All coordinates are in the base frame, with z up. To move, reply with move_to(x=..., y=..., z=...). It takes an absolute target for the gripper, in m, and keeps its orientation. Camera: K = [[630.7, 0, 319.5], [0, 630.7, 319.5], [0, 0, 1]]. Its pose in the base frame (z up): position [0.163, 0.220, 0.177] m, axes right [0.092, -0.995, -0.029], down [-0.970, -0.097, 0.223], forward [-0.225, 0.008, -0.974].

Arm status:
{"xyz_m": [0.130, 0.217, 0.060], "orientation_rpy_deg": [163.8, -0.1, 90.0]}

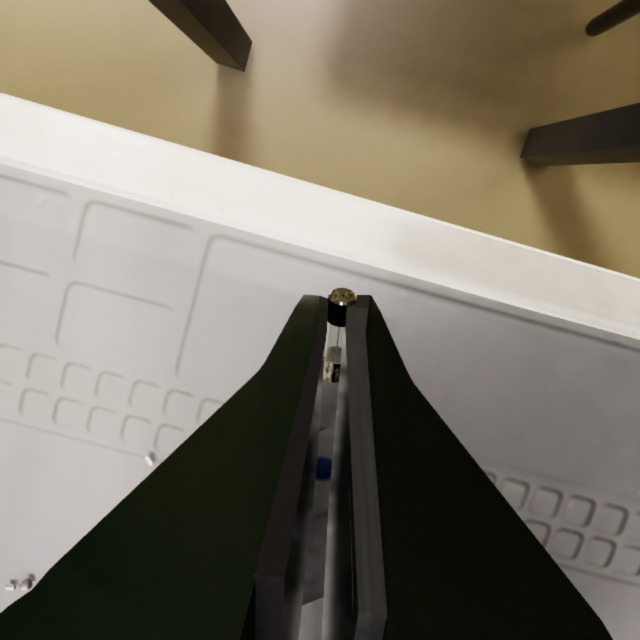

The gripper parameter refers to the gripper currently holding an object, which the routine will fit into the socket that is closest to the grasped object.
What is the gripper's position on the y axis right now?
0.217

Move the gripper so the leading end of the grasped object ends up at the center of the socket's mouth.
move_to(x=0.105, y=0.217, z=0.051)
